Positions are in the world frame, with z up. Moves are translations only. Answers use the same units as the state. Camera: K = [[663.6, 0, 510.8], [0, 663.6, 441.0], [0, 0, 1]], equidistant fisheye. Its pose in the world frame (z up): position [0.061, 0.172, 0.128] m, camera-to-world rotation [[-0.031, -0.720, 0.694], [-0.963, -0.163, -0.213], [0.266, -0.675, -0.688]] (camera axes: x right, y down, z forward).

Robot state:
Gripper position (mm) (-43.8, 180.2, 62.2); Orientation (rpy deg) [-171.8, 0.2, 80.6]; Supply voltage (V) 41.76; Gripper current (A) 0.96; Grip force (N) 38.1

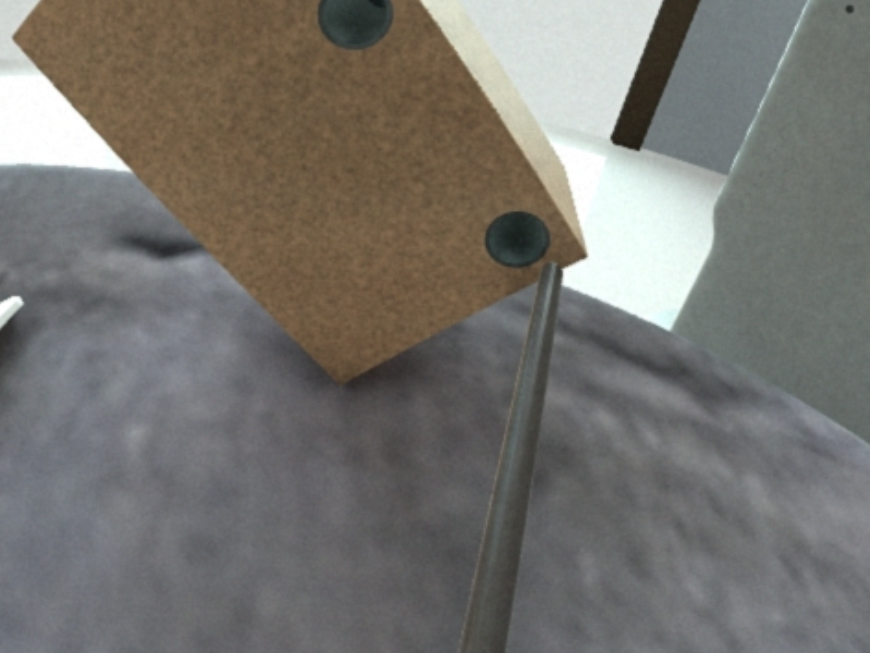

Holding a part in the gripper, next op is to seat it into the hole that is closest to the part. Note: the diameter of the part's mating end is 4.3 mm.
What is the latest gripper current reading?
0.96 A

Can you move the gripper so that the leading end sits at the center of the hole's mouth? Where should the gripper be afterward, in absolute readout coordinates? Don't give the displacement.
(-38.5, 186.6, 63.6)
